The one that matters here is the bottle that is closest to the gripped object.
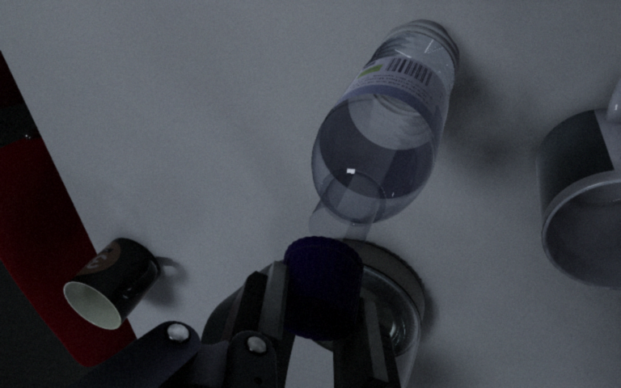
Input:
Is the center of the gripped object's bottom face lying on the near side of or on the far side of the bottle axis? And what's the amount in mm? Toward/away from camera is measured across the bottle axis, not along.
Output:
2.2 mm to the near side
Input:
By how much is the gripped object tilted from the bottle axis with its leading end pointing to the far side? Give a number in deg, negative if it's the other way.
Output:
-6
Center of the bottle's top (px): (351, 199)
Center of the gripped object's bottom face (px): (324, 261)
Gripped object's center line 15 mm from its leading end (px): (316, 295)
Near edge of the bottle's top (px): (364, 173)
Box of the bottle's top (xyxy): [319, 170, 386, 226]
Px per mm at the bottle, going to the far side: 1.7
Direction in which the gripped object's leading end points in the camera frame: [0.20, -0.70, 0.69]
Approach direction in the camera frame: [0.34, -0.56, 0.76]
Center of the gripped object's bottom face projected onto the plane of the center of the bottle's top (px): (354, 196)
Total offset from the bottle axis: 2.3 mm
